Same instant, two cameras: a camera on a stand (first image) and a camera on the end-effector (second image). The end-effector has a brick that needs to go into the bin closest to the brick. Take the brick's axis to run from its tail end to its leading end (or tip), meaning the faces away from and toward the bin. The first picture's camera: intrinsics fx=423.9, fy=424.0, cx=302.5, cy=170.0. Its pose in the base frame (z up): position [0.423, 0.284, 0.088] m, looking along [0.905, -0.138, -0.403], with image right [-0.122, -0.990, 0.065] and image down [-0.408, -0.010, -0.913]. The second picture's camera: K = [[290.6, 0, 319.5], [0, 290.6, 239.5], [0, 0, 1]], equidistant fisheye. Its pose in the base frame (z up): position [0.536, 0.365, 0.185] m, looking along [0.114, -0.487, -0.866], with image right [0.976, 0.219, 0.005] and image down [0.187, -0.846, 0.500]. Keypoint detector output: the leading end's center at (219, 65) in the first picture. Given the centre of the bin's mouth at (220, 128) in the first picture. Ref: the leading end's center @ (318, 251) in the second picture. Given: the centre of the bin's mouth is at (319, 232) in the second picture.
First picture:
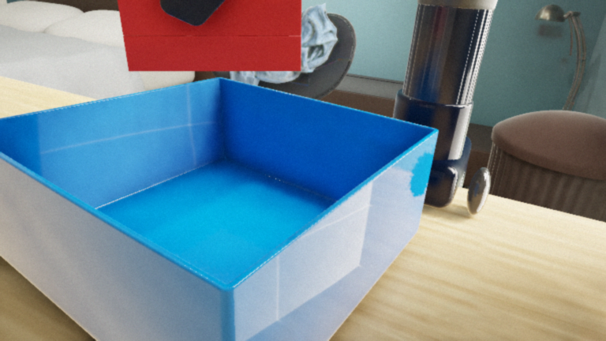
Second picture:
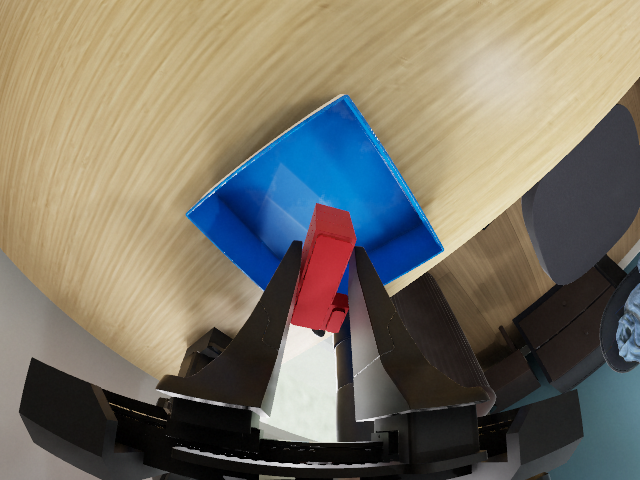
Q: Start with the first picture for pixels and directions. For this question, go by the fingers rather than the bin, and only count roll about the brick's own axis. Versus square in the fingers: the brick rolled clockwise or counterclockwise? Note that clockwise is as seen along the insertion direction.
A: clockwise

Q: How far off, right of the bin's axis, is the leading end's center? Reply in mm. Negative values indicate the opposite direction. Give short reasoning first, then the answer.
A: Leading end at (219, 65), bin at (220, 128)
Gap along the axis ≈ 19.7 mm
Pushed straight in, it lands at (220, 129)
Its miss has a component of 0.9 px left
Scale that way ≈ 3.21 px/mm
Offset = 0.9 / 3.21 = 0.3 mm
=> -0.3

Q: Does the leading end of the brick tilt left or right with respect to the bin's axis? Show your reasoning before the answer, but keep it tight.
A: Leading end at (219, 65)
10 mm back along its center line: (216, 30)
If it were straight, that would be at (218, 30)
The difference has a component of 2.0 px left
At about 3.55 px/mm, that's 2.0 / 3.55 = 0.6 mm
Its tail end leans asin(0.6 / 10) = 3° that way, so its leading end points right
=> right
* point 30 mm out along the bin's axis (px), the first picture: (219, 29)
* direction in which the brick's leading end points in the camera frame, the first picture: [-0.01, 0.91, 0.42]
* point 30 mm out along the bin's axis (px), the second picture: (319, 263)
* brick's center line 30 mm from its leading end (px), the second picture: (318, 287)
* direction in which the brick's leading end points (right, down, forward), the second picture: [-0.01, -0.45, 0.89]
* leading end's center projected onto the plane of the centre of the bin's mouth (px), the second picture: (318, 232)

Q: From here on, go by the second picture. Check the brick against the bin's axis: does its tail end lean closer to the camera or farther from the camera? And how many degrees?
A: closer, 3°
